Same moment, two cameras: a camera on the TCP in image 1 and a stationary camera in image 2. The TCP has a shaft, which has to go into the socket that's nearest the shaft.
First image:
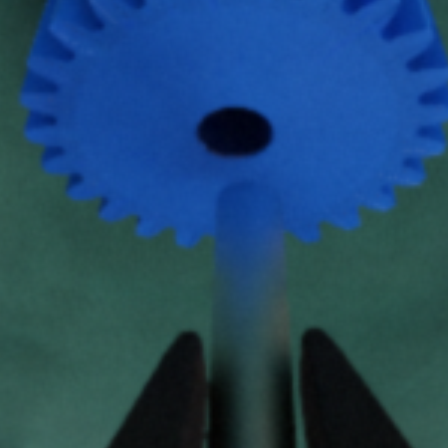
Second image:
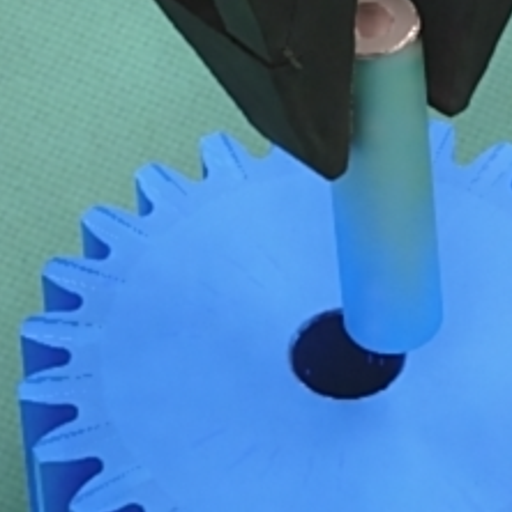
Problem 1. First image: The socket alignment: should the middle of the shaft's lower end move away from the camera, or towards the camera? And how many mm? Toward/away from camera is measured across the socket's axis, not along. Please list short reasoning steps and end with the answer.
The first image: leading end at (249, 201), socket at (234, 134)
The second image: leading end at (393, 319), socket at (346, 353)
Let g be the gap along the axis, d the offset away from the first image's camera, and s the offset to the right in the first image
s ≈ 2.6 mm
In the first image it looks 12.3 mm out along the axis: 0.74 g + 0.67 d - 0.01 s = 12.3
In the second image it looks 4.1 mm out along the axis: 0.63 g - 0.63 d + 0.45 s = 4.1
Solving: g = 11.0 mm, d = 6.3 mm
Answer: Towards, 6.3 mm
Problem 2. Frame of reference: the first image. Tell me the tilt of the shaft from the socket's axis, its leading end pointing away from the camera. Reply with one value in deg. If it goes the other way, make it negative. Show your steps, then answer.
If it were straight, the shaft would be seen about 54° from end-on
It's seen about 49° from end-on
Its back end leans 54 - 49 = 5° towards the camera, so its leading end points away from the camera
Answer: 5
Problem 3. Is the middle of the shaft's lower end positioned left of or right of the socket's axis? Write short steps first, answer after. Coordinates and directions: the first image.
Leading end at (249, 201), socket at (234, 134)
Gap along the axis ≈ 10.9 mm
Pushed straight in, it lands at (248, 155)
Its miss has a component of 13.4 px right
Scale that way ≈ 5.21 px/mm
Offset = 13.4 / 5.21 = 2.6 mm
Answer: Right
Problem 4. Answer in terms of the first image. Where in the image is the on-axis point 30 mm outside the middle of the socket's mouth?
(235, 276)
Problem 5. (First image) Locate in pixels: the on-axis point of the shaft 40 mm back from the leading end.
(251, 423)
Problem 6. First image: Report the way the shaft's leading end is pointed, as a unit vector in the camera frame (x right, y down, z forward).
[0.05, -0.61, 0.79]
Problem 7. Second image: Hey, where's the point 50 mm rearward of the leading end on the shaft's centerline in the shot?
(367, 20)
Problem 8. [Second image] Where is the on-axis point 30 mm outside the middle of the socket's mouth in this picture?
(344, 195)
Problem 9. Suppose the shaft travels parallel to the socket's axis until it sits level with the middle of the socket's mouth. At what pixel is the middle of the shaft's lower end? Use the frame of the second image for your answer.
(394, 375)
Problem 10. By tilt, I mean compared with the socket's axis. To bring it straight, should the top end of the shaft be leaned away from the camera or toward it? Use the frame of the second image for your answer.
Lean it 3 degrees toward the camera.
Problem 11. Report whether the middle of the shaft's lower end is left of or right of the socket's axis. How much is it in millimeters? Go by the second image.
Right, 5.7 mm
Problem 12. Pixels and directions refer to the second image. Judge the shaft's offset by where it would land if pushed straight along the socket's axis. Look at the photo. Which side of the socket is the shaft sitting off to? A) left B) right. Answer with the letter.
B
